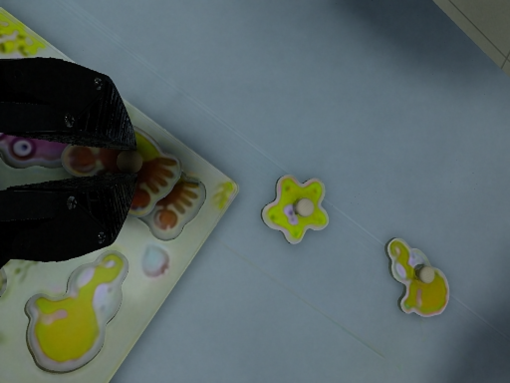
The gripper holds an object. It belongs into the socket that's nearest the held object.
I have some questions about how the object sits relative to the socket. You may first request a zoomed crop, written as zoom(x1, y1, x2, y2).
zoom(0, 30, 310, 340)
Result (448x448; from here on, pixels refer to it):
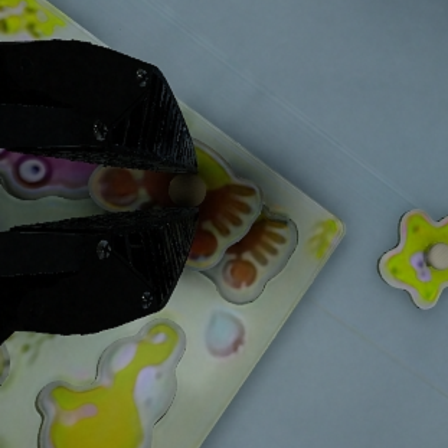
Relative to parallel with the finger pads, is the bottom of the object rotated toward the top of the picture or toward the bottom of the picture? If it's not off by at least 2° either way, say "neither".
neither
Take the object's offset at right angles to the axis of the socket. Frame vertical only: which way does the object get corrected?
Toward the bottom
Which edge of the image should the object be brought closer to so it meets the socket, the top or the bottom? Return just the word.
bottom
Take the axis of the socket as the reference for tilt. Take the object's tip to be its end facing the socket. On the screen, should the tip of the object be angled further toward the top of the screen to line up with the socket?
No
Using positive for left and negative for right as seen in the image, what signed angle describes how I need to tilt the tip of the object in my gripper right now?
-4°
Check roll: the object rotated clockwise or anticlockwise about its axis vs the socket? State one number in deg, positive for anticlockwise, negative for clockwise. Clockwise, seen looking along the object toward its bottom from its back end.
-1
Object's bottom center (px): (180, 193)
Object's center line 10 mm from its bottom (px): (181, 193)
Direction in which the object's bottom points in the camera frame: [-0.37, -0.09, 0.93]
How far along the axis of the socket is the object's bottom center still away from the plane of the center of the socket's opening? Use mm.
Unclear from nearly end-on: about 11 to 36 mm. A side view would settle it.
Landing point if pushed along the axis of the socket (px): (181, 198)
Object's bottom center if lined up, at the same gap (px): (223, 229)
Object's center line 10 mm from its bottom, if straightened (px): (179, 189)
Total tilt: 10°
